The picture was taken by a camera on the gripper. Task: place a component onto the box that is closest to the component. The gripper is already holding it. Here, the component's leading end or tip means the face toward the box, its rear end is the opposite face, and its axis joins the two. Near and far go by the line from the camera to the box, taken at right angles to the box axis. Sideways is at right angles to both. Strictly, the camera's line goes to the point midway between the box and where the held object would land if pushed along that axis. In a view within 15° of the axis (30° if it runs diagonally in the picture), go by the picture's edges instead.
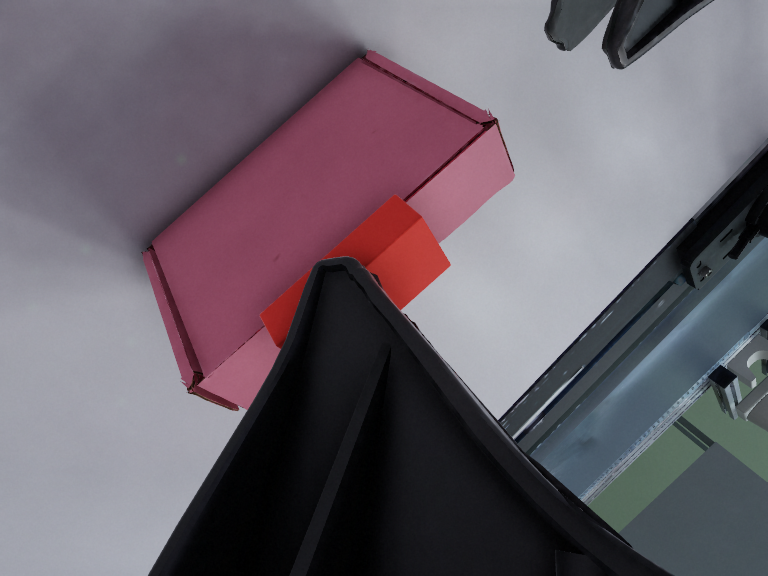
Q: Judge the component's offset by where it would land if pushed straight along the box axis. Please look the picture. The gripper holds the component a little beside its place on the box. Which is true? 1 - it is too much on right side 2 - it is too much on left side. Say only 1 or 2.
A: 2
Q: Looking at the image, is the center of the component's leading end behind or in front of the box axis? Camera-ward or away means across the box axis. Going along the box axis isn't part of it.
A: In front
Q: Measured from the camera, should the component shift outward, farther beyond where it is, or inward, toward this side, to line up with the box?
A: Outward
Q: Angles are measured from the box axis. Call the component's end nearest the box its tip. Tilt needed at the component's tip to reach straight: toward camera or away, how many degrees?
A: Away, 3°
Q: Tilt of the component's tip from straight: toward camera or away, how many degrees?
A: Toward, 3°
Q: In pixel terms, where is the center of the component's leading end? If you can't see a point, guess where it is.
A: (348, 275)
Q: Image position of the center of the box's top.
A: (365, 274)
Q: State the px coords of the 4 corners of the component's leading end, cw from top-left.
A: (257, 314), (394, 192), (426, 242), (307, 348)
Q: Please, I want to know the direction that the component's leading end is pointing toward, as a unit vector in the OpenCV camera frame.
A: [-0.51, -0.57, 0.64]
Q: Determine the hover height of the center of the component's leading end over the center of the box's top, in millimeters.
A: 9
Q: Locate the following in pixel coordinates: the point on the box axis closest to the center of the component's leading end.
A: (378, 288)
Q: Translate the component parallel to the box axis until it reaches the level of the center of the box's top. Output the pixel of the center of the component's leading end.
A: (335, 260)
